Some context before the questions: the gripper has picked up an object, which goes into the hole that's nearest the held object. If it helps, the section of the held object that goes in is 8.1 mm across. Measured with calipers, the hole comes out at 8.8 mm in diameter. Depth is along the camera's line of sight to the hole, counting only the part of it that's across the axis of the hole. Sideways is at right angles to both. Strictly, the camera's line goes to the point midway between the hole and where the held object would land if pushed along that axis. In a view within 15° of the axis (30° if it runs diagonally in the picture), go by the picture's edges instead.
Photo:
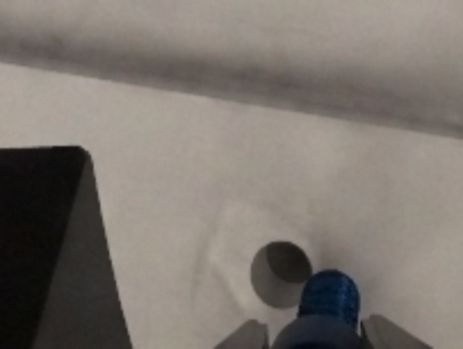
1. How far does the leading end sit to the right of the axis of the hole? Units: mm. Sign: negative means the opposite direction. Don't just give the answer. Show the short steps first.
Leading end at (330, 297), hole at (281, 274)
Gap along the axis ≈ 3.1 mm
Pushed straight in, it lands at (333, 292)
Its miss has a component of 54.7 px to the right
Scale that way ≈ 7.21 px/mm
Offset = 54.7 / 7.21 = 7.6 mm
Answer: 7.6

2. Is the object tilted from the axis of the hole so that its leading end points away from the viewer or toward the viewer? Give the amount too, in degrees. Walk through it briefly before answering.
Leading end at (330, 297)
10 mm back along its center line: (325, 329)
If it were straight, that would be at (322, 318)
The difference has a component of 8.0 px away from the viewer
At about 8.0 px/mm, that's 8.0 / 8.0 = 1.0 mm
Its rear end leans asin(1.0 / 10) = 6° that way, so its leading end points toward the viewer
Answer: 6° toward

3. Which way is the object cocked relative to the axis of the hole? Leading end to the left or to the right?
Left

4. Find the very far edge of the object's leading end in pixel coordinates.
(317, 324)

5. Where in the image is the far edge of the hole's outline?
(266, 303)

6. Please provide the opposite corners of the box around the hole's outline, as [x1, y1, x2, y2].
[250, 241, 311, 308]
